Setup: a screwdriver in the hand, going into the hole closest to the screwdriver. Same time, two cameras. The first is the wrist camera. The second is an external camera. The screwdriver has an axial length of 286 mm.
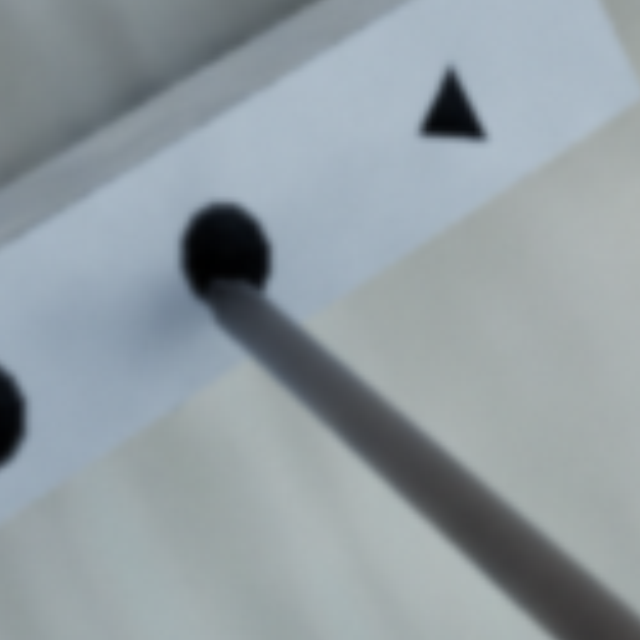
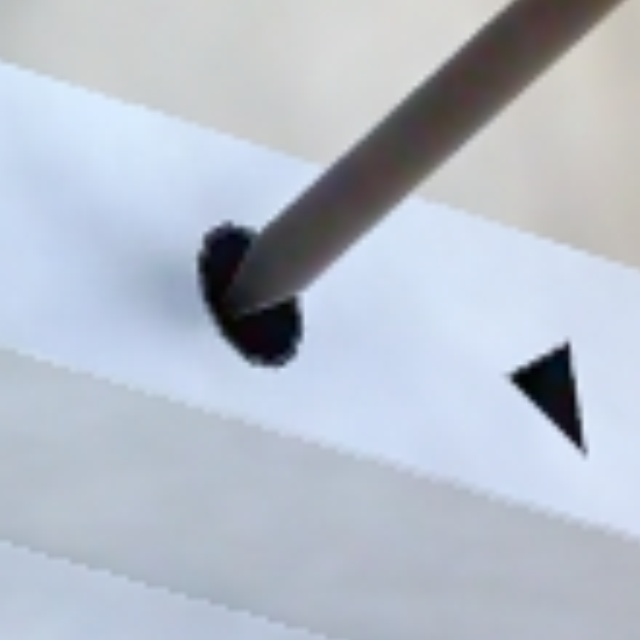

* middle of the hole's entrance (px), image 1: (226, 256)
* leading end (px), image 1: (215, 287)
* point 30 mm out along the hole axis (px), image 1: (426, 229)
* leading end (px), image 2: (229, 308)
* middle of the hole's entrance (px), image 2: (250, 295)
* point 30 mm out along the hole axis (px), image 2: (585, 136)
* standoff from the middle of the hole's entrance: 0.4 mm
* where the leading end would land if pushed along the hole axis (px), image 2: (225, 310)
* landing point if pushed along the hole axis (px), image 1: (212, 287)

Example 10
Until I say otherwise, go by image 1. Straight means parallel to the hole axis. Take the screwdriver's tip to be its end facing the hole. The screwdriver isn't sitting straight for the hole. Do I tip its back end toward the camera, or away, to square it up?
Away

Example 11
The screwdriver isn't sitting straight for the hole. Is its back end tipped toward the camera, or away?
Toward

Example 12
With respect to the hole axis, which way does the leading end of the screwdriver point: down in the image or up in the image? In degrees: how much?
up, 13°

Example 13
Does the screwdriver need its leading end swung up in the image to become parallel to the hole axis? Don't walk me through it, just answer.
no

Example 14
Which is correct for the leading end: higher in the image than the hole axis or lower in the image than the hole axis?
lower

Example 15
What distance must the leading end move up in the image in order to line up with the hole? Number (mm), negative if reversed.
2.7

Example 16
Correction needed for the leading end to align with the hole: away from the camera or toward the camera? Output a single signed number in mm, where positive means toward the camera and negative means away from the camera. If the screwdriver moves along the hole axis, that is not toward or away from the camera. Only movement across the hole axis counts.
-2.0

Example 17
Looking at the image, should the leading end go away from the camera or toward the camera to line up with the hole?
away

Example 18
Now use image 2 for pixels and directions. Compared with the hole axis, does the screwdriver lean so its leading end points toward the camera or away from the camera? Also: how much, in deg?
away, 25°

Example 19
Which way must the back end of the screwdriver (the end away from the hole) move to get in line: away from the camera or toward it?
Away from the camera
